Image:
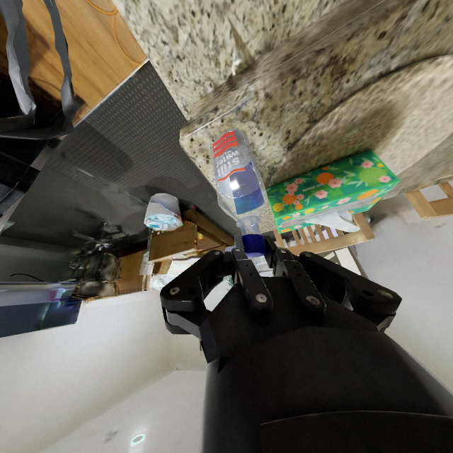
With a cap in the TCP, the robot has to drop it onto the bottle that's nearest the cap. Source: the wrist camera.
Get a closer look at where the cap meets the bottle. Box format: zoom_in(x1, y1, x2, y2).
zoom_in(210, 190, 310, 290)
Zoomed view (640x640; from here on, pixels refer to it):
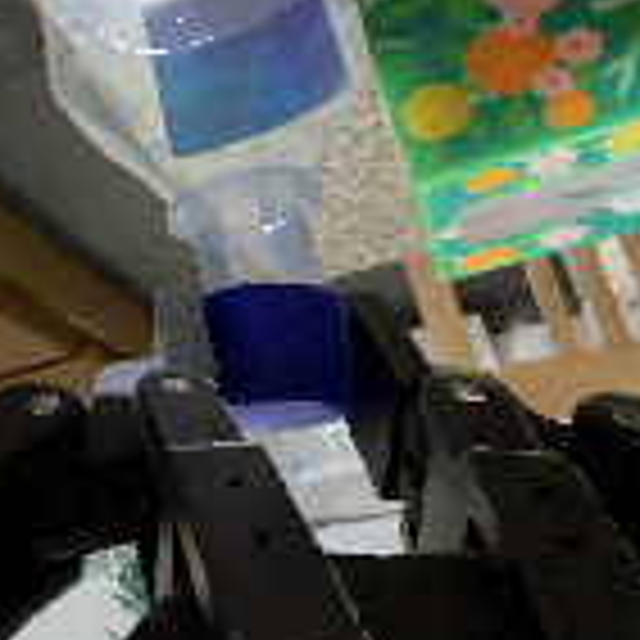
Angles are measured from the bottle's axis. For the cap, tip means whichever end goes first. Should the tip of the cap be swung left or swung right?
It should be swung left.
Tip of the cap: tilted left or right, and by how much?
Right by 9°
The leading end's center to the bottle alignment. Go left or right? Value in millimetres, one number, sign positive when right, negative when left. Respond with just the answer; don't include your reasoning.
1
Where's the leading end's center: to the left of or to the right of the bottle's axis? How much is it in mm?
1 mm left
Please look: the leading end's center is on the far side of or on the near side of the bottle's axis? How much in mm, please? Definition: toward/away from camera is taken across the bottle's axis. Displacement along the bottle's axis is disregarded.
Unclear from this view: probably between 8 mm to the near side and 4 mm to the far side. A closer look or another angle would help.
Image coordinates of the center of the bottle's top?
(266, 293)
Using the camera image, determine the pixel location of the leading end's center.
(266, 310)
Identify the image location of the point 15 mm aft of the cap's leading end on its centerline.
(271, 387)
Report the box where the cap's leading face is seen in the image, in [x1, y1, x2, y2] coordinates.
[189, 281, 346, 335]
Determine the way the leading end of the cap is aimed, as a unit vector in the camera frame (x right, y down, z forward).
[0.02, -0.90, 0.43]
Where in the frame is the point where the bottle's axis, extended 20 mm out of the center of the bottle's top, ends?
(290, 392)
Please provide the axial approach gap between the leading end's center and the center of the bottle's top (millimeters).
4
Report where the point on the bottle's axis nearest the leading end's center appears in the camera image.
(271, 314)
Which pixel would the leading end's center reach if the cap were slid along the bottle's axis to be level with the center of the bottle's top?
(261, 289)
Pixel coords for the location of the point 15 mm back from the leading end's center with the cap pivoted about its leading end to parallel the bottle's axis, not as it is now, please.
(284, 386)
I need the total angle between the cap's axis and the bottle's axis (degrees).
9
